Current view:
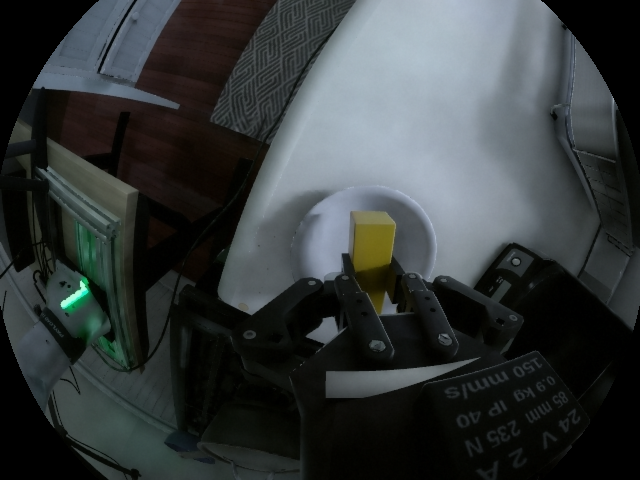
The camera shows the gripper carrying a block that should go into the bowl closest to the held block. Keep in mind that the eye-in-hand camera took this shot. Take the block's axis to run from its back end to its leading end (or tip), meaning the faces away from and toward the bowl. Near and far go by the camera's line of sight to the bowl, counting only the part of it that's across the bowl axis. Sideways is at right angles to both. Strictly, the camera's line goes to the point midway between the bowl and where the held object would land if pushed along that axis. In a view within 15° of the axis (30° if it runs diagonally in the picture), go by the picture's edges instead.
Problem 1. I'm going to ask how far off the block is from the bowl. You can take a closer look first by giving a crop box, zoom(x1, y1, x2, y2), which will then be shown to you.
zoom(190, 130, 460, 400)
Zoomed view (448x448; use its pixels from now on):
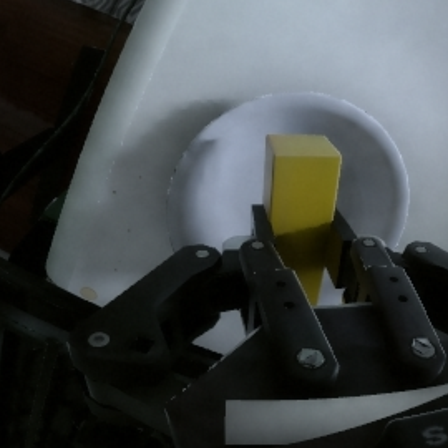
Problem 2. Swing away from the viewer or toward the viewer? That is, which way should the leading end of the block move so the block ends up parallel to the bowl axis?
away
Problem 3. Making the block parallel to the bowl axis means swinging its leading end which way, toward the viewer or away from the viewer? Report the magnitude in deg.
3 deg away
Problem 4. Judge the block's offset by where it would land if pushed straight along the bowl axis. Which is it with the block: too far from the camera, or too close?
Too close to the camera, 13.4 mm.
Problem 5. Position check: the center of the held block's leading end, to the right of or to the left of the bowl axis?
left
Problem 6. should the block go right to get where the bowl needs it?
yes
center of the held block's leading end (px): [288, 216]
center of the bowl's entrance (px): [294, 220]
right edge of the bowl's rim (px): [401, 177]
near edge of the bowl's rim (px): [251, 109]
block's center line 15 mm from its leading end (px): [294, 233]
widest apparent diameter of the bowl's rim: 232 px
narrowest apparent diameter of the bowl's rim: 206 px
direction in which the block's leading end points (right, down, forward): [0.01, -0.40, 0.92]
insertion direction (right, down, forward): [0.02, -0.36, 0.93]
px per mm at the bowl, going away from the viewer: 1.6
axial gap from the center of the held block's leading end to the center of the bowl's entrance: 19.5 mm
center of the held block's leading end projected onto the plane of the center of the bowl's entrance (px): [282, 200]
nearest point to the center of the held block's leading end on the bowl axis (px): [300, 237]
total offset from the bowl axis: 13.5 mm
